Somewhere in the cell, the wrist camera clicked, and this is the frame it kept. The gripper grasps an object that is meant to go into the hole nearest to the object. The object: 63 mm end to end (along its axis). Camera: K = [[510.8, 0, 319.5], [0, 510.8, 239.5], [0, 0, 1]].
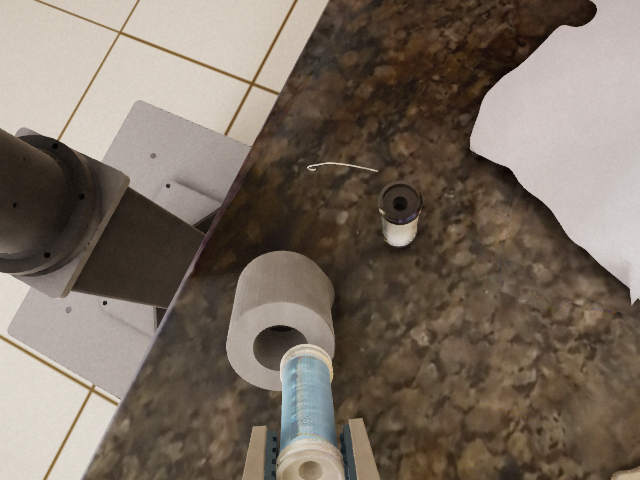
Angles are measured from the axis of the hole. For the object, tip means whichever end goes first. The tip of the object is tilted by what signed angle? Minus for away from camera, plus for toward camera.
-7°
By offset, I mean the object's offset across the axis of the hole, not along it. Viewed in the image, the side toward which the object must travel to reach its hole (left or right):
Left
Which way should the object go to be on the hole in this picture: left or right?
left
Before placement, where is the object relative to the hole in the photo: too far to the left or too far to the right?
It's too far to the right.
